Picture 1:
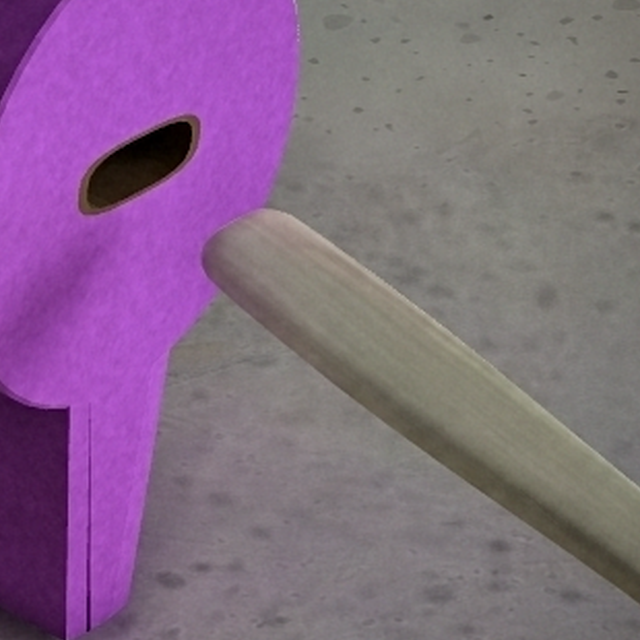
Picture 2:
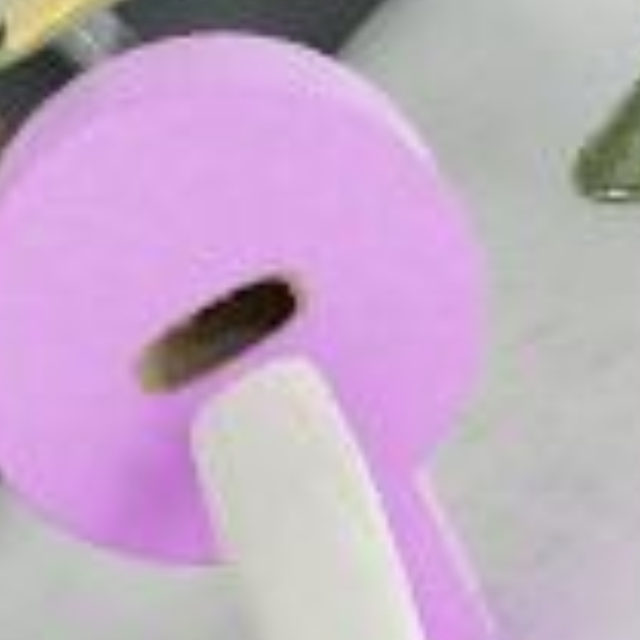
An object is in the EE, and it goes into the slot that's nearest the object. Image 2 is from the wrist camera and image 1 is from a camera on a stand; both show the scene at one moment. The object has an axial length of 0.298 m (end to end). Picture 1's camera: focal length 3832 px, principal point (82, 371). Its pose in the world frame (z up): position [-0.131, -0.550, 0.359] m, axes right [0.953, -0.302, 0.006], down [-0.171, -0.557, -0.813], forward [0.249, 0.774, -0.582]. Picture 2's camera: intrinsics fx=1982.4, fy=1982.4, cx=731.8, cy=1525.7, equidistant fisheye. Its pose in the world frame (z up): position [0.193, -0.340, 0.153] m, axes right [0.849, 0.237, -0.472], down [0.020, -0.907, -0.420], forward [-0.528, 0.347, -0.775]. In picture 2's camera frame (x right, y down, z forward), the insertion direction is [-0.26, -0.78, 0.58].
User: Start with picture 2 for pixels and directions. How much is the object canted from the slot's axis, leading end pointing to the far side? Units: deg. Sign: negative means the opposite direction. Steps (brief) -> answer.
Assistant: If it were straight, the object would be seen about 19° from end-on
It's seen about 34° from end-on
Its back end leans 34 - 19 = 15° to the far side, so its leading end points to the near side
Answer: -15
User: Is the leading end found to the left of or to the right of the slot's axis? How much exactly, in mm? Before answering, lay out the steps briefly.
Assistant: Leading end at (248, 387), slot at (219, 333)
Gap along the axis ≈ 15.1 mm
Pushed straight in, it lands at (241, 353)
Its miss has a component of 18.6 px right
Scale that way ≈ 7.4 px/mm
Offset = 18.6 / 7.4 = 2.5 mm
Answer: 2.5 mm right
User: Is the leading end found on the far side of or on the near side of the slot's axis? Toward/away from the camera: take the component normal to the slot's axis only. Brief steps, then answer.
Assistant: Picture 2: leading end at (248, 387), slot at (219, 333)
Picture 1: leading end at (228, 229), slot at (140, 164)
Let g be the gap along the axis, d the offset away from picture 2's camera, and s the offset to the right in picture 2
s ≈ 2.5 mm
In picture 2 it looks 8.0 mm out along the axis: 0.3 g + 0.95 d - 0.01 s = 8.0
In picture 1 it looks 14.5 mm out along the axis: 0.85 g + 0.1 d + 0.52 s = 14.5
Solving: g = 15.1 mm, d = 3.7 mm
Answer: Far side
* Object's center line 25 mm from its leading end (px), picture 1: (366, 337)
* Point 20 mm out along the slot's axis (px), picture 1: (255, 216)
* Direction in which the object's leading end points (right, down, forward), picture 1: [-0.72, -0.59, 0.37]
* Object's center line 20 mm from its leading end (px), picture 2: (277, 468)
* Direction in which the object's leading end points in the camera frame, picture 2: [-0.34, -0.87, 0.35]
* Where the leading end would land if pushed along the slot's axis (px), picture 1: (142, 189)
